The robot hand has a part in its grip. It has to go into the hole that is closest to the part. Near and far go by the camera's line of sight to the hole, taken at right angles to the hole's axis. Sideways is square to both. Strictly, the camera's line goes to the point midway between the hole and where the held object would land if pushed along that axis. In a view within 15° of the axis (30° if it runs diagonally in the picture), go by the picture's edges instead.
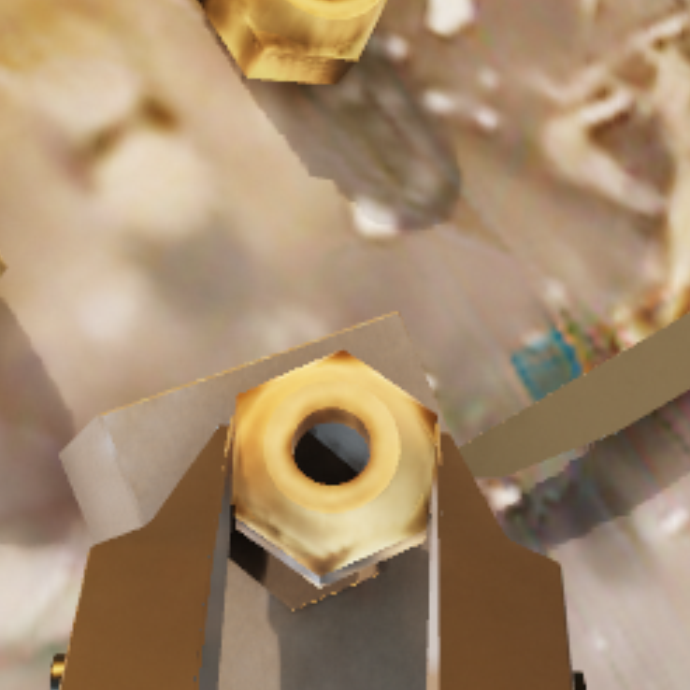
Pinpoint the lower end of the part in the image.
(331, 478)
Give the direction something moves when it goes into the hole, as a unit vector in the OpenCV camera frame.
[-0.39, 0.21, 0.90]
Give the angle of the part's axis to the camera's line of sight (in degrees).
11.7°
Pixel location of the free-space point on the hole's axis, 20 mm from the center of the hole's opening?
(360, 466)
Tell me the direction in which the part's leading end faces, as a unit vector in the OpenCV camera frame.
[-0.03, 0.21, 0.98]
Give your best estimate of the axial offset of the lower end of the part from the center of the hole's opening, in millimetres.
11.1 mm
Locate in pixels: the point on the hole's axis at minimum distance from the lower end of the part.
(333, 481)
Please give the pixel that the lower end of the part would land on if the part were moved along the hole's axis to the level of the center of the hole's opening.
(301, 496)
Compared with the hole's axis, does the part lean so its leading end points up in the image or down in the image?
down
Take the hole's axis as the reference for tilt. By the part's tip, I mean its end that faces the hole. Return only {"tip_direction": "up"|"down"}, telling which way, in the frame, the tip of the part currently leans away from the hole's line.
{"tip_direction": "down"}
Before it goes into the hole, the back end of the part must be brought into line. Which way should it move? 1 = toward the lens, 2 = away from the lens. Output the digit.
2
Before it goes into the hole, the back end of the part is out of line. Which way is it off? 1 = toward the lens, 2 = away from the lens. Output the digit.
1
